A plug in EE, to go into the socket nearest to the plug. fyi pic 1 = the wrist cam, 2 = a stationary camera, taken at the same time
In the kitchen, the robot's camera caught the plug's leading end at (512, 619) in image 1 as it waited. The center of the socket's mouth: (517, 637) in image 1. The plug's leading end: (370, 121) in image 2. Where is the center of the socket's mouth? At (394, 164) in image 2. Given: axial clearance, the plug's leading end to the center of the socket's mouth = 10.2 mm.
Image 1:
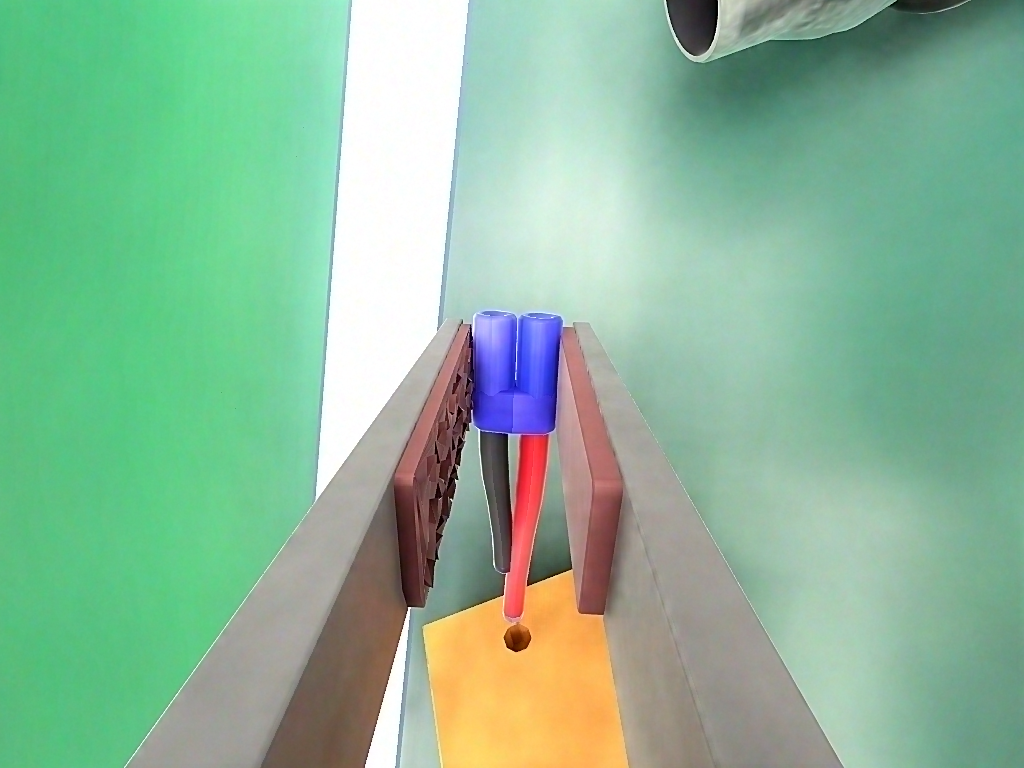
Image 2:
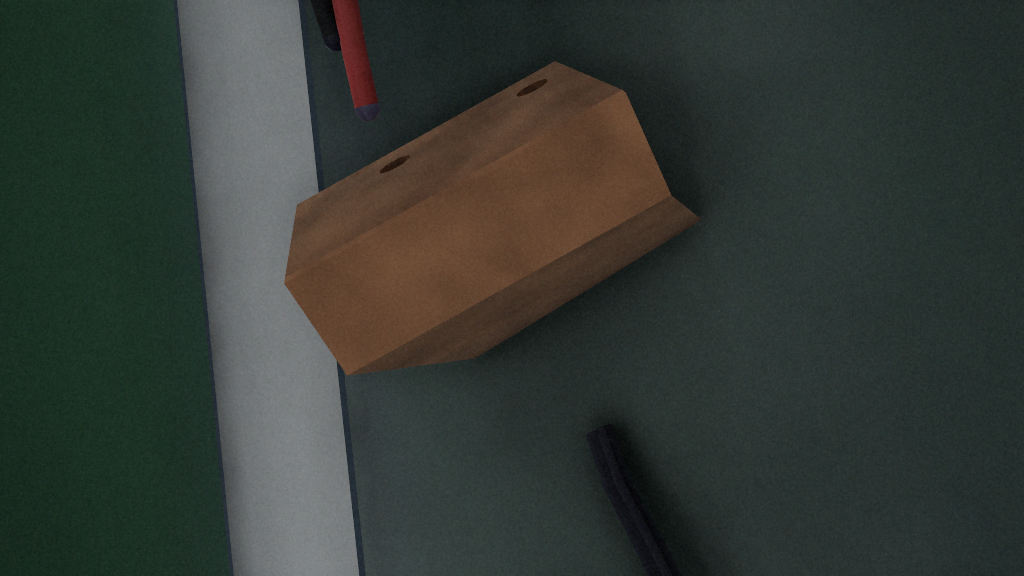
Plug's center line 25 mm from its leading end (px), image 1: (515, 537)
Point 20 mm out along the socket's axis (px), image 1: (505, 598)
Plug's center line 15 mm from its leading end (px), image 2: (350, 47)
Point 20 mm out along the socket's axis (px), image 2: (344, 78)
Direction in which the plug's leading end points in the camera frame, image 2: [0.25, 0.96, 0.15]
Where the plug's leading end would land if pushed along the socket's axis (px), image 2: (395, 163)
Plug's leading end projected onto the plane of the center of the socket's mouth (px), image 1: (518, 638)

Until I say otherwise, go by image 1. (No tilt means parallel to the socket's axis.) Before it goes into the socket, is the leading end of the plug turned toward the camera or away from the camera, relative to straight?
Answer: toward

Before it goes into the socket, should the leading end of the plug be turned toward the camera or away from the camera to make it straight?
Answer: away

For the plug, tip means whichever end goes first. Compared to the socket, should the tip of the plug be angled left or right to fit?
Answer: Right.

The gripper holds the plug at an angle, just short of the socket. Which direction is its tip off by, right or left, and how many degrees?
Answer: Left, 15 degrees

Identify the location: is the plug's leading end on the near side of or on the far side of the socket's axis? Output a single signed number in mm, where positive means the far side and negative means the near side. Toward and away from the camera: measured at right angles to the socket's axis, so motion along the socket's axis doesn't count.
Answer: 0
